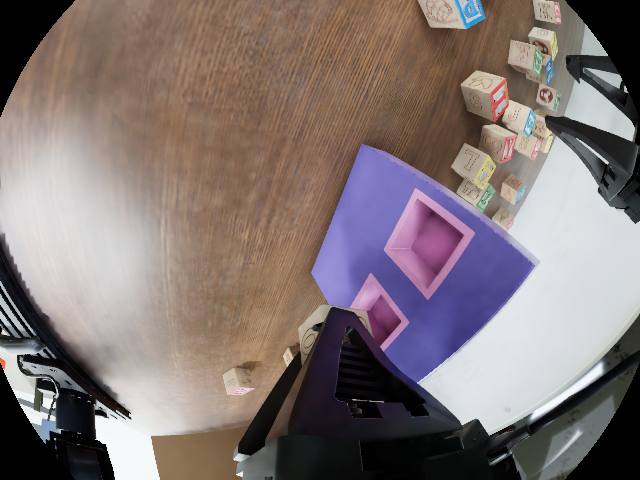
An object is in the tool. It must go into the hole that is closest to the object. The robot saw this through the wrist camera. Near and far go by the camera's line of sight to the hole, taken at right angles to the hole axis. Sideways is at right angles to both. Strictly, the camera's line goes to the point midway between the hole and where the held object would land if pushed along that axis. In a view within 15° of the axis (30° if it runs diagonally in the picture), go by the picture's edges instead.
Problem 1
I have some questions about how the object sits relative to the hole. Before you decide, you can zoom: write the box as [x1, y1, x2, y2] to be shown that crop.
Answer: [250, 220, 450, 420]
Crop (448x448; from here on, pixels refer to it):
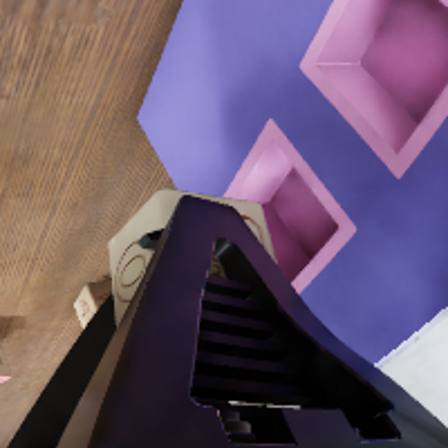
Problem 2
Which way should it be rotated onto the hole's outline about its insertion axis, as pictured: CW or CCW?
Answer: CCW
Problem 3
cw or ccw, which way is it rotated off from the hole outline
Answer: cw
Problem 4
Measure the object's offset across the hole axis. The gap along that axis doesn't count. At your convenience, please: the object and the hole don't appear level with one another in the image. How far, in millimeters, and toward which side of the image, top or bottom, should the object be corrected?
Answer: Toward the top, 13.2 mm
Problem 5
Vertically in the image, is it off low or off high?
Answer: Low
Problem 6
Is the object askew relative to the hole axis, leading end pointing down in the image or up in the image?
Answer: down
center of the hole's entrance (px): [276, 219]
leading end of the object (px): [242, 280]
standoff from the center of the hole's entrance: 15.2 mm
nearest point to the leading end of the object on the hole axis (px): [233, 230]
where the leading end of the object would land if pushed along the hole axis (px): [285, 265]
